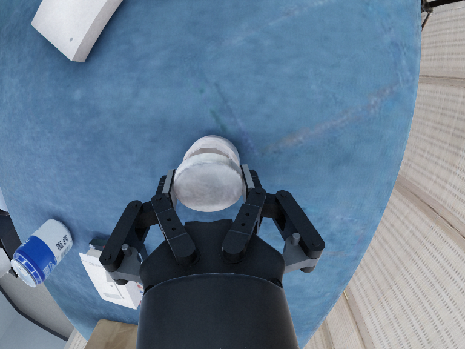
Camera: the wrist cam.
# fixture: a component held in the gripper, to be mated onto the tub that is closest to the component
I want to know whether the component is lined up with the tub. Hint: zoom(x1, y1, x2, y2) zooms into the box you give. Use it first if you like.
zoom(150, 130, 260, 240)
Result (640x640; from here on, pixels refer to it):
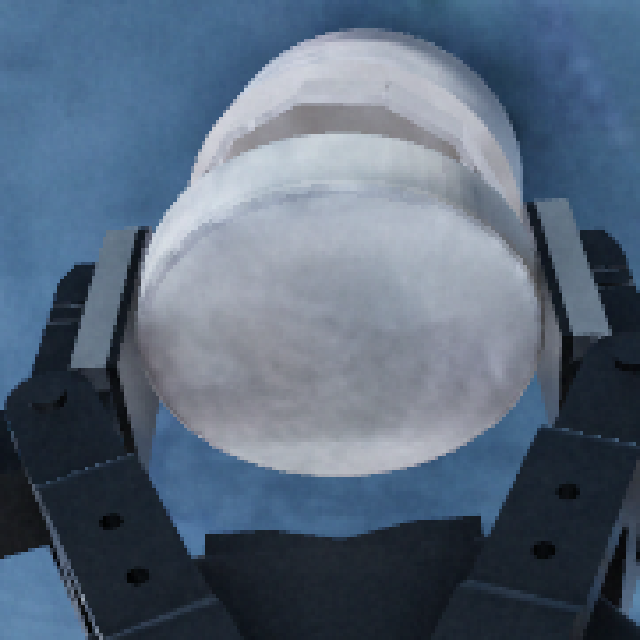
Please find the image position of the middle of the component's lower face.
[339, 289]
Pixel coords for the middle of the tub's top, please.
[343, 248]
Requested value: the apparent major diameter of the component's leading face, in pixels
392
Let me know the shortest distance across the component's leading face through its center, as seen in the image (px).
291
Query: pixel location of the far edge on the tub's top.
[297, 383]
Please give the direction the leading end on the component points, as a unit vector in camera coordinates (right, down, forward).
[-0.10, -0.66, 0.75]
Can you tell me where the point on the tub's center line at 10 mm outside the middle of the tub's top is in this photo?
[335, 273]
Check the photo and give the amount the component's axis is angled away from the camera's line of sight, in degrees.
42.4
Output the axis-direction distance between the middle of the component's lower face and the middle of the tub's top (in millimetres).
15.2
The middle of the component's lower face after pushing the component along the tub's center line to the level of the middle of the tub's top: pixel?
[353, 250]
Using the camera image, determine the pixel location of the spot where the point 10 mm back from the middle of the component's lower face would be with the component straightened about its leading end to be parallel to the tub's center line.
[330, 318]
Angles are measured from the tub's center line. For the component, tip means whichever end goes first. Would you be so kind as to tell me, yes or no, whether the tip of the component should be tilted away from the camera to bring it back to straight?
Yes
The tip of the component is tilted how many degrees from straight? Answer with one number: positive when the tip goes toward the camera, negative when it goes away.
+15.0°
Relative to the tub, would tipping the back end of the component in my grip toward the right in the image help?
No
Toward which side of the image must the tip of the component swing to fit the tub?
Right
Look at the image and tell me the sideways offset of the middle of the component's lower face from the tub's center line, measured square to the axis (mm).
1.5
